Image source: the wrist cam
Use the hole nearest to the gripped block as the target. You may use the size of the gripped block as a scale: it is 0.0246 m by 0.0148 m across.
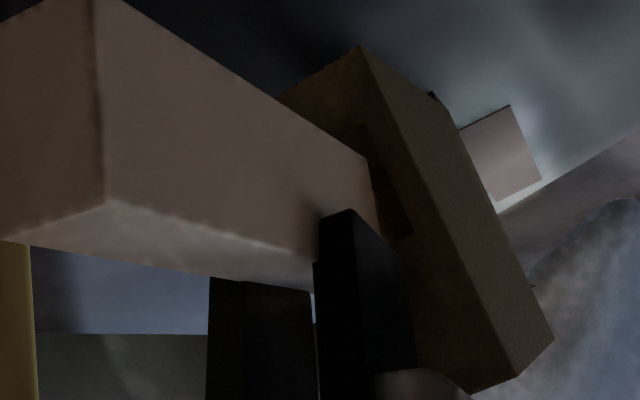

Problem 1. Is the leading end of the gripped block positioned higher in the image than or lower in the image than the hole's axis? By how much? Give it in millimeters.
Lower, 7 mm
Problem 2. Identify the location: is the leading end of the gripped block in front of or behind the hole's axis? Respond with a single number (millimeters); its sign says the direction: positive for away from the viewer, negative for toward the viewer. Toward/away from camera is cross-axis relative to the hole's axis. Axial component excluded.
-1
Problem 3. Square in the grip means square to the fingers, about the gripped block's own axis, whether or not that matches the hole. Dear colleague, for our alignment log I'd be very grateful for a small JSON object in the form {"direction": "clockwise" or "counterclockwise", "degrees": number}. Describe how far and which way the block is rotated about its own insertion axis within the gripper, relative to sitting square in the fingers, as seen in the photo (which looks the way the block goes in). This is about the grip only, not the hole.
{"direction": "clockwise", "degrees": 3}
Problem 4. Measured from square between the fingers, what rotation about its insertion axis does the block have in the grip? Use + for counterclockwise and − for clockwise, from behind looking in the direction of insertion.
-3°
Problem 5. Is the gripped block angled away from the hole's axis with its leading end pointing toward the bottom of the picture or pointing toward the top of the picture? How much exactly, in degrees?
Down, 7°
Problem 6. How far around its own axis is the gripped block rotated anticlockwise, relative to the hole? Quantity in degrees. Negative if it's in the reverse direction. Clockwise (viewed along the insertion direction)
-12
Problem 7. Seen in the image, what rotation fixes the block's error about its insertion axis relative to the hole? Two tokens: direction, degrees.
anticlockwise 12
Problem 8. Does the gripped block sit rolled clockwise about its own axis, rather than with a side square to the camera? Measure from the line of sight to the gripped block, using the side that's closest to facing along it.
No
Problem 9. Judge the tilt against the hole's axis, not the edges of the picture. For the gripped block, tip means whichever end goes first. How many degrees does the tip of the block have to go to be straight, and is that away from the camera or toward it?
3°, away from the camera
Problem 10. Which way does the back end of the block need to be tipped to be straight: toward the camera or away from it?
The back end needs to be tipped toward the camera.
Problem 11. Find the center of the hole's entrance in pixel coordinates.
x=356, y=193
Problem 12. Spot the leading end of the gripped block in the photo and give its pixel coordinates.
x=343, y=226
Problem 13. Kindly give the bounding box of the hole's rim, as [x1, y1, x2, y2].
[302, 121, 415, 265]
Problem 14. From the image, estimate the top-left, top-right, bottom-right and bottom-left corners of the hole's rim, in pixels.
x=302, y=157, x=363, y=121, x=415, y=232, x=349, y=265
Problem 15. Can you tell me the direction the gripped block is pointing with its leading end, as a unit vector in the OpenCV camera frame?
[0.44, 0.20, 0.88]
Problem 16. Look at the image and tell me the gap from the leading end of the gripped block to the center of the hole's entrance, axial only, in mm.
6 mm
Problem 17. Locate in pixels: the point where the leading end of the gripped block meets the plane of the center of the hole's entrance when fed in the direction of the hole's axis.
x=356, y=227
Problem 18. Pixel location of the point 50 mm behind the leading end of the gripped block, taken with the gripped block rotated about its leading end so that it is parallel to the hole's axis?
x=195, y=214
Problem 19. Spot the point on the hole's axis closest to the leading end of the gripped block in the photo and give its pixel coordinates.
x=344, y=190
